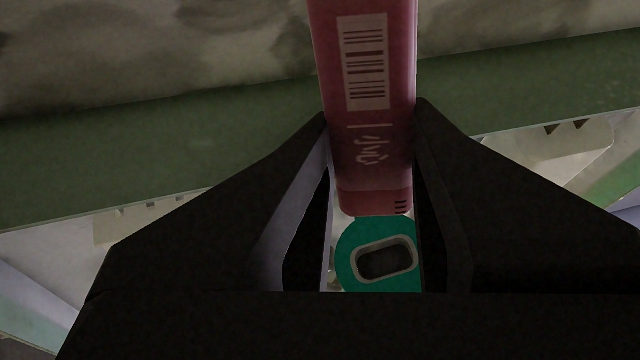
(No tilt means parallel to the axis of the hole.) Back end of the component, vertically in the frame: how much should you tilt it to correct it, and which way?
16°, down

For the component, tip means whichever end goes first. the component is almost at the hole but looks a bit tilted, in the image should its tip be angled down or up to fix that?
its tip should be angled up.

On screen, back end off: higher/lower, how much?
Higher, 16°

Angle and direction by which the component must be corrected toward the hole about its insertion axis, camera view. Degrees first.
16° counterclockwise

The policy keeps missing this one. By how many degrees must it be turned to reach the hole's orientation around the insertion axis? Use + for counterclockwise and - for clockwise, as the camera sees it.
16°

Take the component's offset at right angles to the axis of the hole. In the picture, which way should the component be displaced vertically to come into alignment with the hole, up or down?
Up
